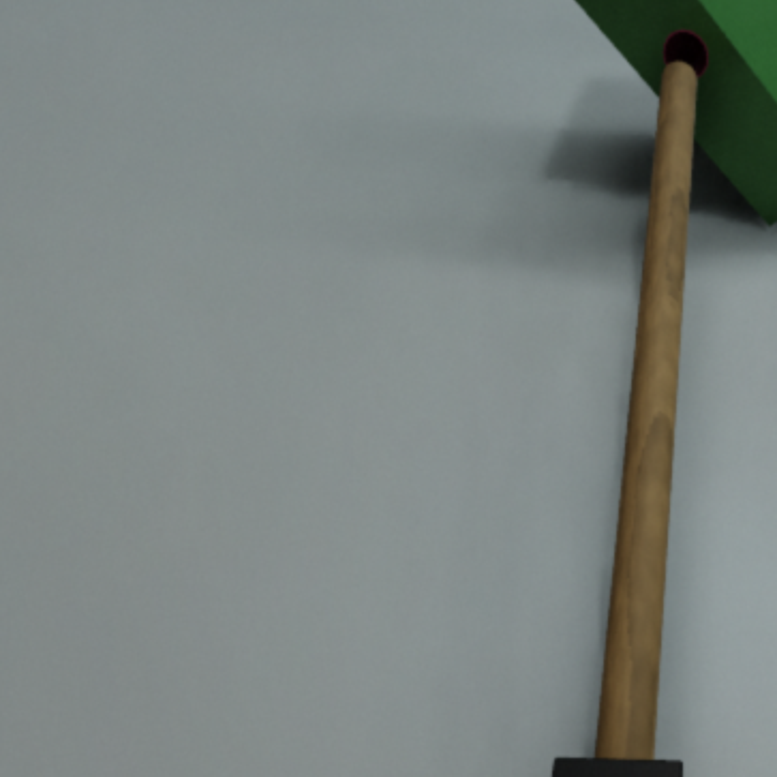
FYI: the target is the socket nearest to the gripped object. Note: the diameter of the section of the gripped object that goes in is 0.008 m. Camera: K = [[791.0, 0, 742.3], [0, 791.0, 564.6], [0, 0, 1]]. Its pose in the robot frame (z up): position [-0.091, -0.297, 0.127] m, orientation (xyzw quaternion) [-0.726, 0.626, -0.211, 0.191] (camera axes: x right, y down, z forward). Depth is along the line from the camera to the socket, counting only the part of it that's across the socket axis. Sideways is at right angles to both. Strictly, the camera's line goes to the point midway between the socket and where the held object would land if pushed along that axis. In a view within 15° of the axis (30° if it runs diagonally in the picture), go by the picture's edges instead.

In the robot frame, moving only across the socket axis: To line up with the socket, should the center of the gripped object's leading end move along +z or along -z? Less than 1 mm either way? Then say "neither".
+z
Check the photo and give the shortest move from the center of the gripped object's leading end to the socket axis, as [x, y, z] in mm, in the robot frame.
[0.0, -0.8, 2.8]
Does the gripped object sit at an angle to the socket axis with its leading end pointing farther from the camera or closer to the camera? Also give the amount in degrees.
2.6 degrees closer
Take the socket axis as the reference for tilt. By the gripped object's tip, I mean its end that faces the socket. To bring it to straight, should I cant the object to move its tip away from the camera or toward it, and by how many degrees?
Tip away from the camera, 2.6°
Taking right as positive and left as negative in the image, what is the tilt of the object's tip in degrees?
-8.4°
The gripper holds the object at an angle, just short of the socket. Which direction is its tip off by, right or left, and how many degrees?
Left, 8.4 degrees
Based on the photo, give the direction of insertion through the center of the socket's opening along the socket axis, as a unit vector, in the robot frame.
[1.00, 0.00, 0.00]
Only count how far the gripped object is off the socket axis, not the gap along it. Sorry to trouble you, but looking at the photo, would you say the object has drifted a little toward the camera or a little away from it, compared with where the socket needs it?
away
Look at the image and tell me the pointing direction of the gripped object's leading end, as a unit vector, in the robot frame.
[0.99, 0.12, 0.09]
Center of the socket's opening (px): [685, 55]
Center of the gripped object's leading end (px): [679, 76]
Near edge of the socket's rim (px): [693, 34]
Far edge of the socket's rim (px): [678, 76]
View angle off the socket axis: 26.1 degrees
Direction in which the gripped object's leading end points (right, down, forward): [0.01, -0.89, 0.46]
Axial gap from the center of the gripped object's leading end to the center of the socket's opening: 4 mm
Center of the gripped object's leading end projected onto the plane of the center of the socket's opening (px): [682, 68]
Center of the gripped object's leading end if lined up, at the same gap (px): [683, 63]
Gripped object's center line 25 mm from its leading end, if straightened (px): [659, 135]
